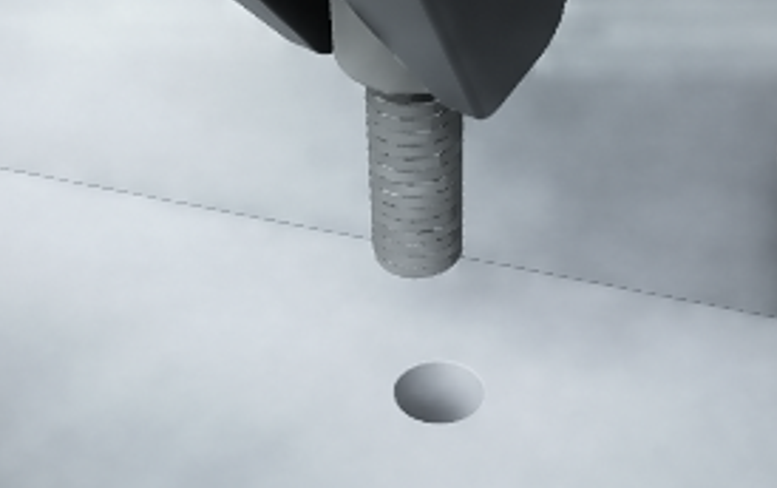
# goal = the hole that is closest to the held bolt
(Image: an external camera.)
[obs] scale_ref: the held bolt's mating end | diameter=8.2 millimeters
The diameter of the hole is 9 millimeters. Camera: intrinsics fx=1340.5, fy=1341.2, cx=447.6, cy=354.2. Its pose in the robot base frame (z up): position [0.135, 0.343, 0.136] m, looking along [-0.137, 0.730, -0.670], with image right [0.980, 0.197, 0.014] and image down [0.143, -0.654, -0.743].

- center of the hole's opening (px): (439, 390)
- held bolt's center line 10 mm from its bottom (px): (415, 158)
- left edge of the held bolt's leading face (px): (371, 249)
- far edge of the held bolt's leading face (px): (418, 221)
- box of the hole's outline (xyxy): [394, 360, 483, 422]
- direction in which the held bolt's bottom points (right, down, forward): [0.00, 0.73, 0.68]
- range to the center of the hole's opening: 13.6 cm
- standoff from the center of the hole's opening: 19 mm
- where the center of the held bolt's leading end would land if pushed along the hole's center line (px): (417, 400)

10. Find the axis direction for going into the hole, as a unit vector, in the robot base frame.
[0.00, 0.00, -1.00]

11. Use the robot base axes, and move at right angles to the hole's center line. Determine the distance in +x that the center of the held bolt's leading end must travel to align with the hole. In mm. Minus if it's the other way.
2

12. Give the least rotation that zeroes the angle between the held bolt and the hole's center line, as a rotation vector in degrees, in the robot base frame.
[-1, 1, 0]

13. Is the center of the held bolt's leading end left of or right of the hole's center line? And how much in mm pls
2 mm left

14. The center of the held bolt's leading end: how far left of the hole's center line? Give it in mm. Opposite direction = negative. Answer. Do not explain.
2

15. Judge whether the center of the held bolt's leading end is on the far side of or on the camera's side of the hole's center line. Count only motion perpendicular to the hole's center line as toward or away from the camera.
camera's side
